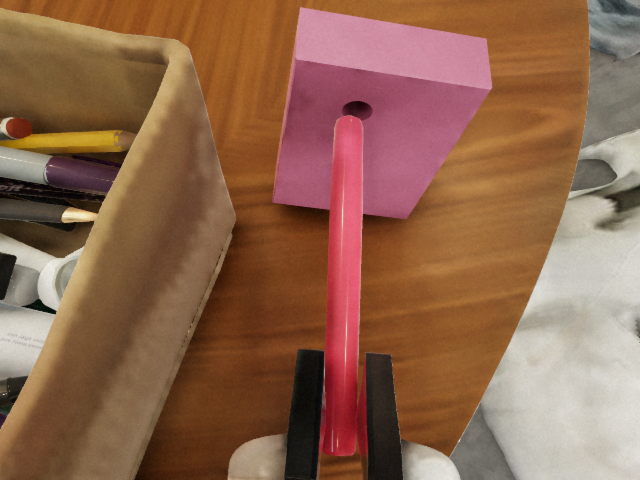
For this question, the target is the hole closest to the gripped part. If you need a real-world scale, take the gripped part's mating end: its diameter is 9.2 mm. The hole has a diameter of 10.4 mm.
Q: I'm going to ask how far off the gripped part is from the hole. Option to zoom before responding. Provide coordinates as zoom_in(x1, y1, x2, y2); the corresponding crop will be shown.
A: zoom_in(250, 50, 440, 240)
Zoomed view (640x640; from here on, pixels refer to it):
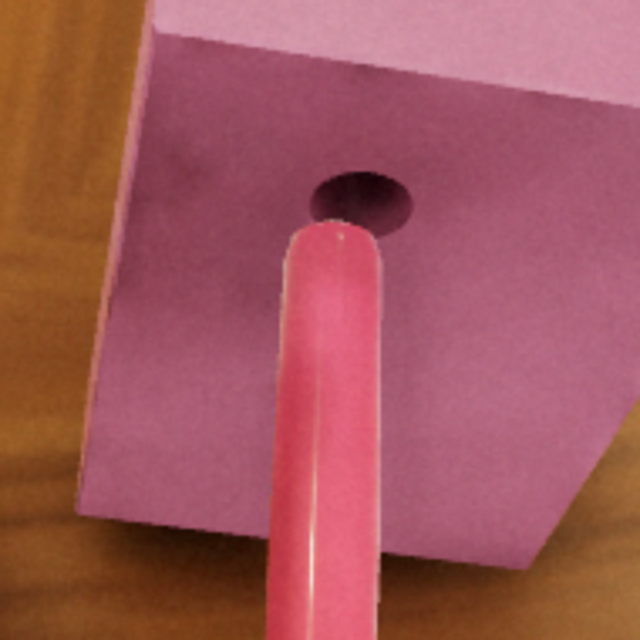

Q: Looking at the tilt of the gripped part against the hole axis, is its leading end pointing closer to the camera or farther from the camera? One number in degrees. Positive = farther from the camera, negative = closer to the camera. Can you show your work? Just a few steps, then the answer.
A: If it were straight, the gripped part would be seen about 51° from end-on
It's seen about 62° from end-on
Its tail end leans 62 - 51 = 11° farther from the camera, so its leading end points closer to the camera
=> -11

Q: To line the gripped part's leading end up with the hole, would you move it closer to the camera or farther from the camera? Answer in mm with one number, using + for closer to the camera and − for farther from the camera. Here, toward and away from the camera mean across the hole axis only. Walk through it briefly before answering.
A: Leading end at [333, 232], hole at [361, 206]
Gap along the axis ≈ 10.5 mm
Pushed straight in, it lands at [336, 145]
Its miss has a component of 61.0 px closer to the camera
Scale that way ≈ 6.92 px/mm
Offset = 61.0 / 6.92 = 8.8 mm
=> -8.8

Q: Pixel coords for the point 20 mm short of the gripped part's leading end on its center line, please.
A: [327, 433]

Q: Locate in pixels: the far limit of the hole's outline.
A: [359, 240]

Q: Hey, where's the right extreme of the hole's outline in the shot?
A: [413, 207]

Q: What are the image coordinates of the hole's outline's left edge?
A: [308, 205]

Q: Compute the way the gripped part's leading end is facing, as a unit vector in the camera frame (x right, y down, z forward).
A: [0.04, -0.96, 0.27]

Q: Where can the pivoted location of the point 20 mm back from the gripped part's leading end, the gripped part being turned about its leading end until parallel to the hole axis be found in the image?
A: [327, 414]

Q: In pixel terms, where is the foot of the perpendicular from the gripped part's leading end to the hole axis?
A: [358, 291]
